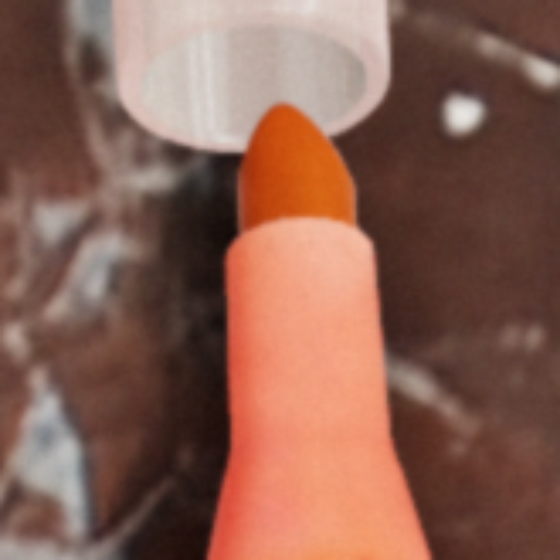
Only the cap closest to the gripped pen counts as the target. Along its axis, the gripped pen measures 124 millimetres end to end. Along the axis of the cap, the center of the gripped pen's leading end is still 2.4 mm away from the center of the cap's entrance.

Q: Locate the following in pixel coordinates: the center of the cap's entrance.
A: (253, 87)
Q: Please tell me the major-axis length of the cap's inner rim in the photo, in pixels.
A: 214
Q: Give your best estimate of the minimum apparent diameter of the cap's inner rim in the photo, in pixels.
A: 111
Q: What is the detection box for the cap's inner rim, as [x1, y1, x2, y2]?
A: [146, 28, 360, 140]
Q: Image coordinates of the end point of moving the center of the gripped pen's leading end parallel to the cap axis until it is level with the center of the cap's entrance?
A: (289, 82)
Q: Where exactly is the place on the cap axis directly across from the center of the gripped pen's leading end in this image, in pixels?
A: (256, 130)
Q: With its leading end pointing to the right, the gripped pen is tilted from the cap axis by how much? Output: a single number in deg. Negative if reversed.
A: +0.1
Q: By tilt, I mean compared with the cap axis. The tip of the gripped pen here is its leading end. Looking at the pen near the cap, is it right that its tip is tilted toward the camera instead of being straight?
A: No
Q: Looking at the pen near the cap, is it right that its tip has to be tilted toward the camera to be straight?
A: Yes
